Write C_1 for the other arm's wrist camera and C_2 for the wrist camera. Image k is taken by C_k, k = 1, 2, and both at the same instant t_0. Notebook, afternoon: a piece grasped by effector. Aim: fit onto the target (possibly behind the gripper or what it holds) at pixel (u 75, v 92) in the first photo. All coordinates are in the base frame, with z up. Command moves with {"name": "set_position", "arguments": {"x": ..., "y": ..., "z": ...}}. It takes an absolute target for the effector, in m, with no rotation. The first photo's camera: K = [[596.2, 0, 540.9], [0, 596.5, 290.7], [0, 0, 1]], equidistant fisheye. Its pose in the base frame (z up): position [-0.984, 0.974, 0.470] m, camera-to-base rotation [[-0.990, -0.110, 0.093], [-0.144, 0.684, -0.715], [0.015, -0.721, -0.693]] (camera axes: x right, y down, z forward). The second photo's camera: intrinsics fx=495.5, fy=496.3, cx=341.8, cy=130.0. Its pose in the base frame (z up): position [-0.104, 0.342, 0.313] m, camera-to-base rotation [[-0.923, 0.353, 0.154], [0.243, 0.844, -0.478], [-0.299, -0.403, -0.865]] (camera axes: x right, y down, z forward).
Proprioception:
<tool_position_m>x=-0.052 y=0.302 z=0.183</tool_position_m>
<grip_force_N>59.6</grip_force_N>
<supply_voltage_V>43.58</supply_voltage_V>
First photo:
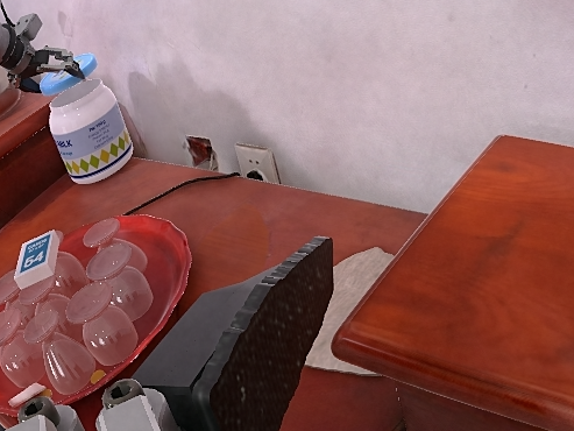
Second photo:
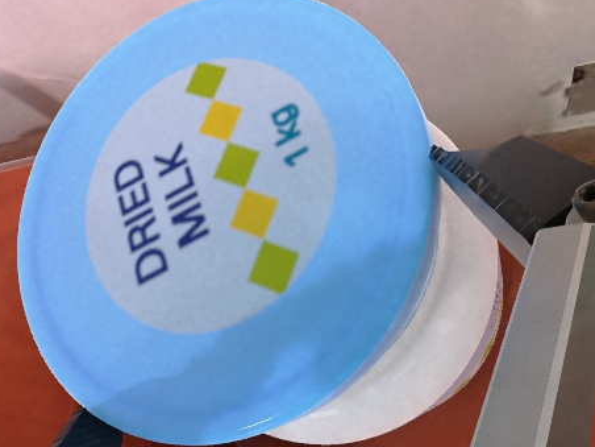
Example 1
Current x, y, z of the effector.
x=-0.052 y=0.302 z=0.183
